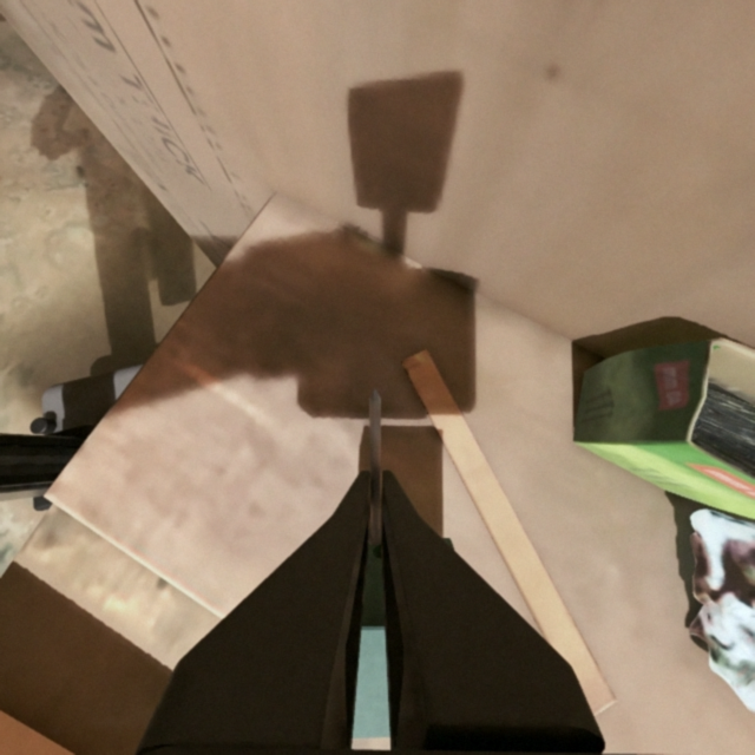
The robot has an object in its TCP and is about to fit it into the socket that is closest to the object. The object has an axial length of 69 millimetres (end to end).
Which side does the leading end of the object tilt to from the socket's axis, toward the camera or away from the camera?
away

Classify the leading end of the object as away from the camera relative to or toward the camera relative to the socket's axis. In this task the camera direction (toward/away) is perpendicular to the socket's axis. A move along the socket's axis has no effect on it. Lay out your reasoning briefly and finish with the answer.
Leading end at (375, 536), socket at (381, 551)
Gap along the axis ≈ 11.5 mm
Pushed straight in, it lands at (374, 562)
Its miss has a component of 10.6 px toward the camera
Scale that way ≈ 1.87 px/mm
Offset = 10.6 / 1.87 = 5.7 mm
Answer: toward

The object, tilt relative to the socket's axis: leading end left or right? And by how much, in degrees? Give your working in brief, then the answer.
Leading end at (375, 536)
50 mm back along its center line: (375, 439)
If it were straight, that would be at (377, 413)
The difference has a component of 1.2 px left
At about 3.05 px/mm, that's 1.2 / 3.05 = 0.4 mm
Its rear end leans asin(0.4 / 50) = 0° that way
Answer: 0°

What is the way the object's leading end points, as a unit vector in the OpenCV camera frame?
[0.00, 0.85, 0.53]

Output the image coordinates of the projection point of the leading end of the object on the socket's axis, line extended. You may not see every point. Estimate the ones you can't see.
(382, 527)
